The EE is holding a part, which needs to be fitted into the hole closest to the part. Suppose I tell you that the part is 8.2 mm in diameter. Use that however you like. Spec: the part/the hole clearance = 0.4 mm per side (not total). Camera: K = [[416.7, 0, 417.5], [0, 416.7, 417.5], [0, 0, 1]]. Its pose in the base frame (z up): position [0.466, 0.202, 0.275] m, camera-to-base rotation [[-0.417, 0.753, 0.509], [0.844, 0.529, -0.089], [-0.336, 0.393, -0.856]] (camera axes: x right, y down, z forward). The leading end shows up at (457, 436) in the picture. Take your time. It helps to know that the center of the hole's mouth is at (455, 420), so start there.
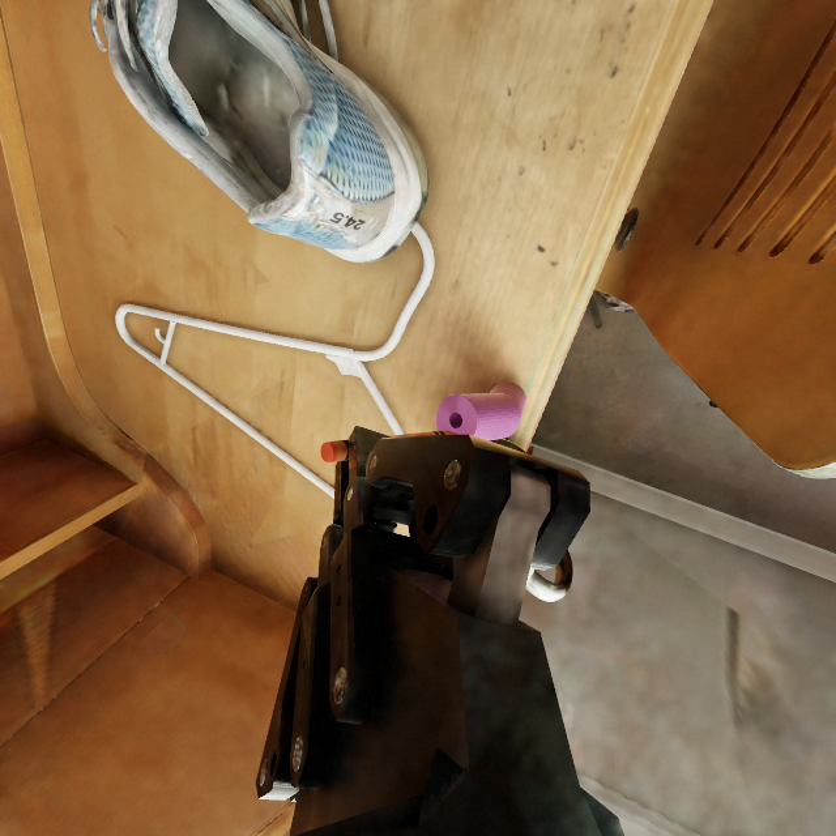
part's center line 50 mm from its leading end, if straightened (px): (392, 446)
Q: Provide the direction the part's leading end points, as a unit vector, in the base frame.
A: [0.10, 0.45, -0.89]
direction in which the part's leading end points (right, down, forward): [0.64, -0.03, 0.77]
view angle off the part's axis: 34.7 degrees
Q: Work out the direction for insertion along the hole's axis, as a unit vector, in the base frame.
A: [0.05, 0.47, -0.88]
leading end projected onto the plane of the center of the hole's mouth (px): (461, 435)
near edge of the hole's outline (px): (462, 419)
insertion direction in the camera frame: [0.67, -0.06, 0.74]
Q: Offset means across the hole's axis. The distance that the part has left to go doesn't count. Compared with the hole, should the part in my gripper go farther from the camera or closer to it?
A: It should go farther from the camera.
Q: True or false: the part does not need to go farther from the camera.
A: False
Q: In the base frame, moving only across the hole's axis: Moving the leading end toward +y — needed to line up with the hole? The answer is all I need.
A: no
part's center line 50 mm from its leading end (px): (395, 443)
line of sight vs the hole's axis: 37.1 degrees
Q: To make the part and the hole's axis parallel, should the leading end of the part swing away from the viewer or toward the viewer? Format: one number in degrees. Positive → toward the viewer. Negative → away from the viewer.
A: 2.5
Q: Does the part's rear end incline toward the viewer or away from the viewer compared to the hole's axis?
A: toward
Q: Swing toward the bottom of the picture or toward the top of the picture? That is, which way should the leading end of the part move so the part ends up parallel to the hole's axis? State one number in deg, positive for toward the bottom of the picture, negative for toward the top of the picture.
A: -1.2
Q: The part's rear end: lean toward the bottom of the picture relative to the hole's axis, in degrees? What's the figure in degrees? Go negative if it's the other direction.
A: -1.2
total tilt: 2.8 degrees
